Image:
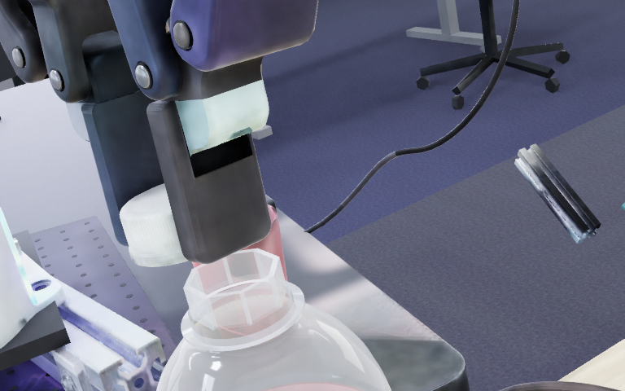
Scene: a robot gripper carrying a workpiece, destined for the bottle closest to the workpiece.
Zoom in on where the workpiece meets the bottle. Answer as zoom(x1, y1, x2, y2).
zoom(20, 101, 310, 391)
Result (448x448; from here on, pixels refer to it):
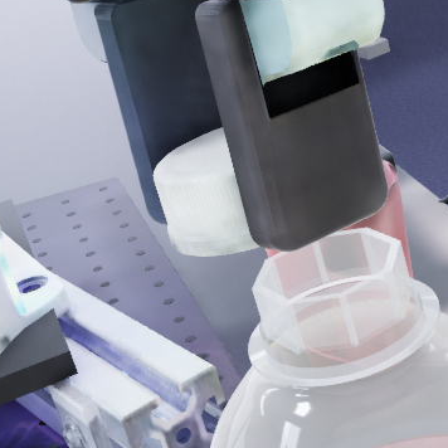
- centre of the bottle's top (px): (327, 264)
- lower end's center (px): (261, 215)
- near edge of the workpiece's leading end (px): (267, 245)
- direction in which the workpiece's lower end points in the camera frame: [0.26, 0.92, 0.30]
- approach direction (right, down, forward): [0.20, 0.90, 0.38]
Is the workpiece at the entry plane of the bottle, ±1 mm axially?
no
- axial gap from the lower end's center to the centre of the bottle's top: 6 mm
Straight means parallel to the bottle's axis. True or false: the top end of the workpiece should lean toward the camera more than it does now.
True
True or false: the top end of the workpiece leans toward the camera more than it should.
False
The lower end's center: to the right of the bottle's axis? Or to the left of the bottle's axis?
left
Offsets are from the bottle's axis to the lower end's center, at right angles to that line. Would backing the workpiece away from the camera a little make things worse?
Yes
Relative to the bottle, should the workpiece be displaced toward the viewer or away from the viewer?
Toward the viewer
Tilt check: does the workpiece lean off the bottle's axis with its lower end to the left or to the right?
right
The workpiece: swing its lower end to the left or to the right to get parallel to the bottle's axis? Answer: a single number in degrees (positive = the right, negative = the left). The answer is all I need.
-2
